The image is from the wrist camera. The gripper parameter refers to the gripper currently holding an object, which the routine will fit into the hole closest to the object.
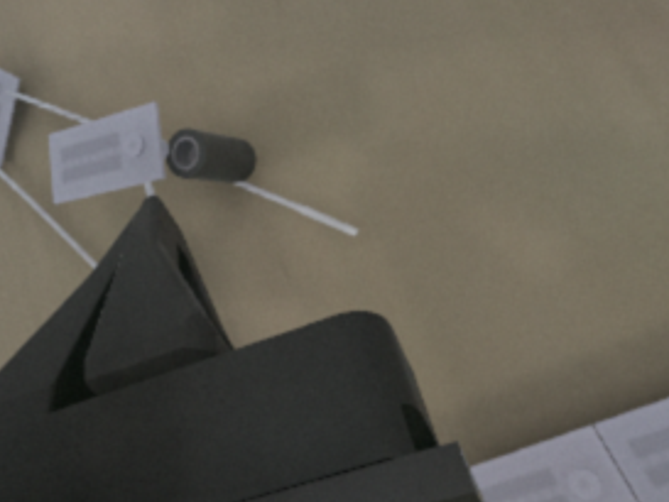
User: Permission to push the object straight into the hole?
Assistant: Yes. It's lined up and straight, so slide it straight in.
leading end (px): (159, 150)
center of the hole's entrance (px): (185, 153)
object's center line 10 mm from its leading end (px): (137, 145)
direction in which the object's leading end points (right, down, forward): [0.57, 0.10, 0.82]
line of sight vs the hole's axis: 35 degrees
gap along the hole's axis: 11.5 mm
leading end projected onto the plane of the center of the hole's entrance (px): (184, 153)
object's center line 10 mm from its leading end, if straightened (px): (137, 146)
